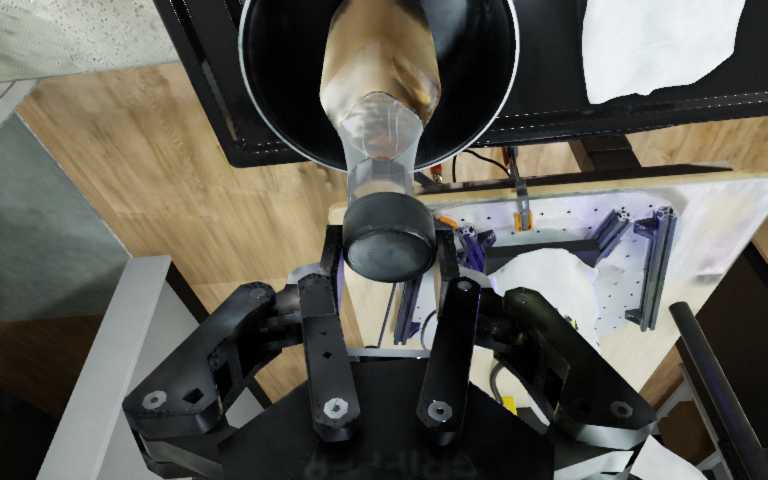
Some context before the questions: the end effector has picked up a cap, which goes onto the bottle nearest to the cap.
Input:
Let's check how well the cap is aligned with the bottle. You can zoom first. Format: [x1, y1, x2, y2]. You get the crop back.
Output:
[270, 60, 530, 320]
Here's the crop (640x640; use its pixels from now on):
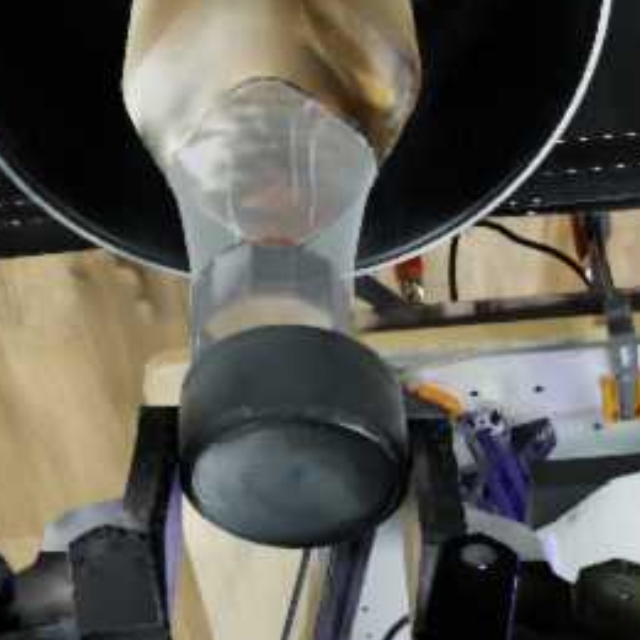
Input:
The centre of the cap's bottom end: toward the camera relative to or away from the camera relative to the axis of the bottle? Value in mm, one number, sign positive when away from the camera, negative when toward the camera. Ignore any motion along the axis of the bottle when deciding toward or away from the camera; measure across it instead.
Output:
-20.1
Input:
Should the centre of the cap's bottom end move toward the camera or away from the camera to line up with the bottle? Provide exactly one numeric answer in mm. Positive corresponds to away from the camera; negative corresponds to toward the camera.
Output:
20.1
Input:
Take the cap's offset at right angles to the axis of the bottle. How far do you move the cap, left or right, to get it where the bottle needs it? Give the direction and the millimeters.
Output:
3.9 mm left
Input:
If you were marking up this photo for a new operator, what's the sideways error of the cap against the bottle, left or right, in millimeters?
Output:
Right, 3.9 mm
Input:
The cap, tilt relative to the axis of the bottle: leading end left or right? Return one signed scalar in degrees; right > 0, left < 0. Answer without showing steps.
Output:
0
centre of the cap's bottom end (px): (291, 400)
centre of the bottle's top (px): (270, 354)
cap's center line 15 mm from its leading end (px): (293, 466)
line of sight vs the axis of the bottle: 45°
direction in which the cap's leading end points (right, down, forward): [-0.01, -0.76, 0.64]
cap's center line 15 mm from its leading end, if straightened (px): (293, 465)
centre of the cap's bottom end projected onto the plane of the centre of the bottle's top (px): (289, 280)
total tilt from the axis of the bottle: 1°
